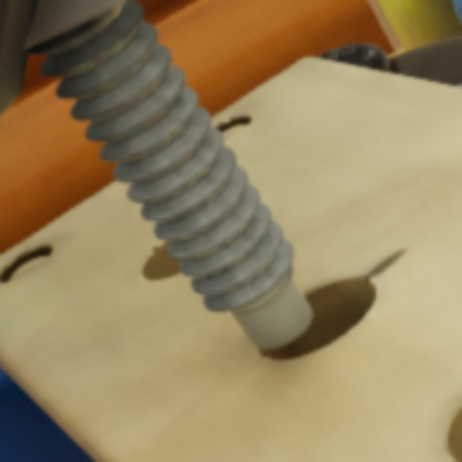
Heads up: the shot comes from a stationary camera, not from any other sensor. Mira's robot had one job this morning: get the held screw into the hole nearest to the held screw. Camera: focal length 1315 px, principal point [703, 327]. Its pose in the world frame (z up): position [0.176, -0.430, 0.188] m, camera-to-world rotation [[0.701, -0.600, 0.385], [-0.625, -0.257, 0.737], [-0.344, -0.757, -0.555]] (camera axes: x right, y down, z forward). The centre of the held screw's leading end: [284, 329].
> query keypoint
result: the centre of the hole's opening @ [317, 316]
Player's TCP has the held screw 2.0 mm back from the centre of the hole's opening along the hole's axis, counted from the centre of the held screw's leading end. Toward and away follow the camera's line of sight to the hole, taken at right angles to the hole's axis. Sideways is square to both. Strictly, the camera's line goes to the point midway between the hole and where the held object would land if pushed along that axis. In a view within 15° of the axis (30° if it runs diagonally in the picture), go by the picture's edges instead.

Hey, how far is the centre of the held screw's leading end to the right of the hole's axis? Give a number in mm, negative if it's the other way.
-3.9

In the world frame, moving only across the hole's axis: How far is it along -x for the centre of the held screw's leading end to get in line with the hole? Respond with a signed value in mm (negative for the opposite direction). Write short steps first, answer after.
Move right ≈ 3.9 mm, along [0.98, -0.18, 0.00]
Move to the far side ≈ 2.6 mm, along [0.18, 0.98, 0.00]
x: 3.9 × 0.98 + 2.6 × 0.18 = 4.3 mm
Final answer: -4.3

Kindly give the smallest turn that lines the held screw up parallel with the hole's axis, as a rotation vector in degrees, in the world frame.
[-4, 0, 0]

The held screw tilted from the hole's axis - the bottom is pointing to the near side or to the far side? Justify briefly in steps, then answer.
If it were straight, the held screw would be seen about 65° from end-on
It's seen about 61° from end-on
Its rear end leans 65 - 61 = 4° to the near side, so its bottom points to the far side
Final answer: far side

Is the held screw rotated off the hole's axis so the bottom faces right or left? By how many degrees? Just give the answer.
left, 1°

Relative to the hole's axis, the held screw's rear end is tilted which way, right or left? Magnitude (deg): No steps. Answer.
right, 1°

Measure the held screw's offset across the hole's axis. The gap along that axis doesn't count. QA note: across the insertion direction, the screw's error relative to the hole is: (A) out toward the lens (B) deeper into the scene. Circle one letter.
A

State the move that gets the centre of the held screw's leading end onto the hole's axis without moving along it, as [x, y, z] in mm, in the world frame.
[4.3, 1.8, 0.0]

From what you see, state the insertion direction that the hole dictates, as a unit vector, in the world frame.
[0.00, 0.00, -1.00]

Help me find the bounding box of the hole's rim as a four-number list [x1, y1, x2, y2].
[260, 276, 375, 358]

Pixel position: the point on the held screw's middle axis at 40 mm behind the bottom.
[73, 11]

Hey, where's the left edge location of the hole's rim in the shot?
[261, 351]

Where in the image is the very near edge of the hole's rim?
[334, 339]

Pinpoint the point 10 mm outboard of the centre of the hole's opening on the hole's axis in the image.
[271, 247]

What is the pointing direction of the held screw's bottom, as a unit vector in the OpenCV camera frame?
[0.29, 0.74, 0.61]

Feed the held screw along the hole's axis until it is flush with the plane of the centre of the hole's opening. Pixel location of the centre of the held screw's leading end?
[293, 343]

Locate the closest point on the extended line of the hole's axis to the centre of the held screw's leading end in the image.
[308, 302]
